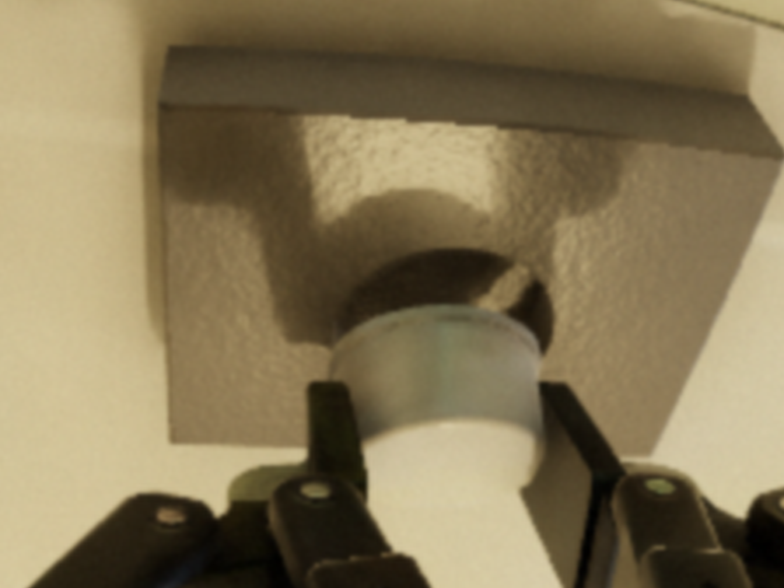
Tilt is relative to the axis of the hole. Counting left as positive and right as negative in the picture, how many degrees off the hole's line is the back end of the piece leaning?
3°
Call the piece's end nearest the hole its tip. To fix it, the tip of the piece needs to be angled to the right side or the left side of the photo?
It needs to be angled to the left side.
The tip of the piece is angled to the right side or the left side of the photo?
It is angled to the right side.
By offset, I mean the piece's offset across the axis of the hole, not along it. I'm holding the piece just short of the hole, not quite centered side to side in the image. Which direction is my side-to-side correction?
Rightward.
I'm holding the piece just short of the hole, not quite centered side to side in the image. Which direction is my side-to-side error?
Leftward.
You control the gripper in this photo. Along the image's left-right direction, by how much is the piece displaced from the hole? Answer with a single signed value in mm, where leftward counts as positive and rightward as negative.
+2.8 mm
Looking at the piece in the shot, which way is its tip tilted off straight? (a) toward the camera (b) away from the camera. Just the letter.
a
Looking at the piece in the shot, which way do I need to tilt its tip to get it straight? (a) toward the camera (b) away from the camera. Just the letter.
b
